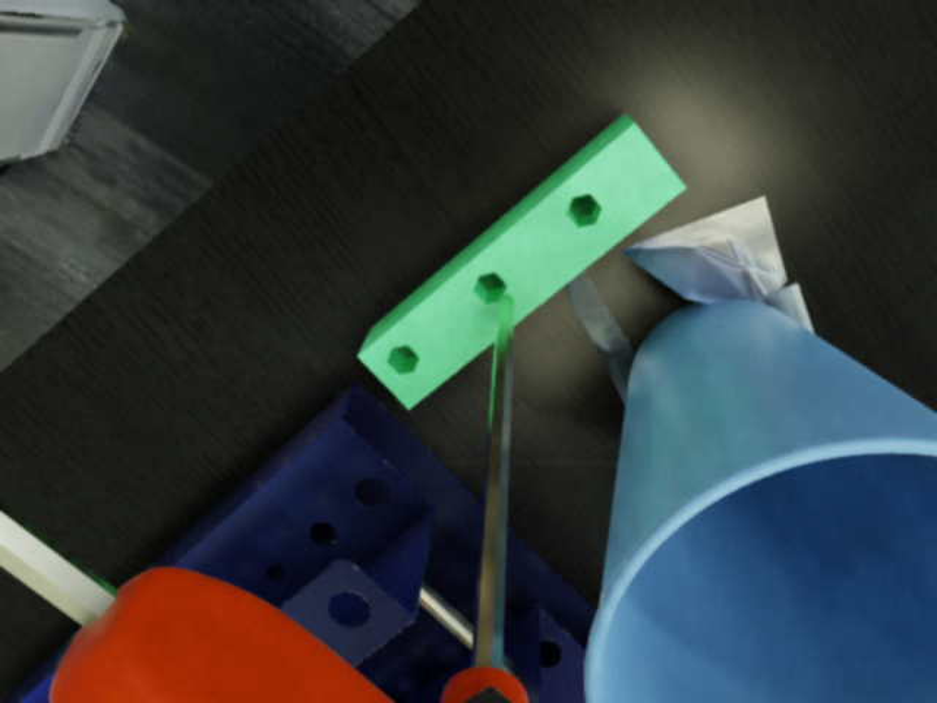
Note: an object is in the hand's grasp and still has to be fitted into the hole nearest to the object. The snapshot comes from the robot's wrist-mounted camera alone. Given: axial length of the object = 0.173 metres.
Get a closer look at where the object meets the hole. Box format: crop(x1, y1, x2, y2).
crop(430, 230, 580, 380)
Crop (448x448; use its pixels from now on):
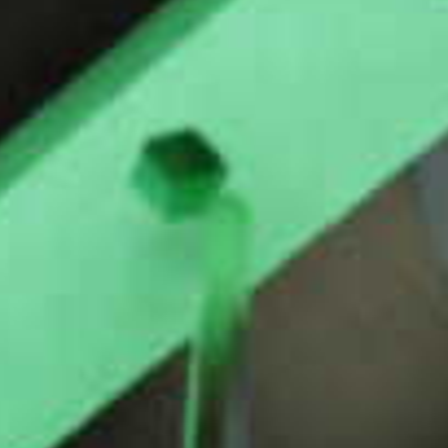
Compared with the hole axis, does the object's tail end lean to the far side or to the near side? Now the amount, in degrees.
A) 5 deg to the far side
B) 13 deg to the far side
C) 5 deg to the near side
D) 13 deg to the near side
A
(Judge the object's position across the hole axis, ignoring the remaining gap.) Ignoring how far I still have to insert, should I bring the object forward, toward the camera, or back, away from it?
I should bring it forward.
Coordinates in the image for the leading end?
(227, 209)
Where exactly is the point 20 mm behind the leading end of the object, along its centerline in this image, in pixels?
(214, 299)
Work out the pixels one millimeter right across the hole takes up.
11.0
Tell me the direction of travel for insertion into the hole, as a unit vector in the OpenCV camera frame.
[0.06, -0.35, 0.93]
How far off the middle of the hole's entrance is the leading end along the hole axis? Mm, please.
3 mm
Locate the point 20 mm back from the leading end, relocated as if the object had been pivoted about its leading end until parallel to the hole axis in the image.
(221, 281)
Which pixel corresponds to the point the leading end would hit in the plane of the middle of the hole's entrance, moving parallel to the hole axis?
(228, 199)
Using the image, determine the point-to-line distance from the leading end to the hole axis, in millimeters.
5
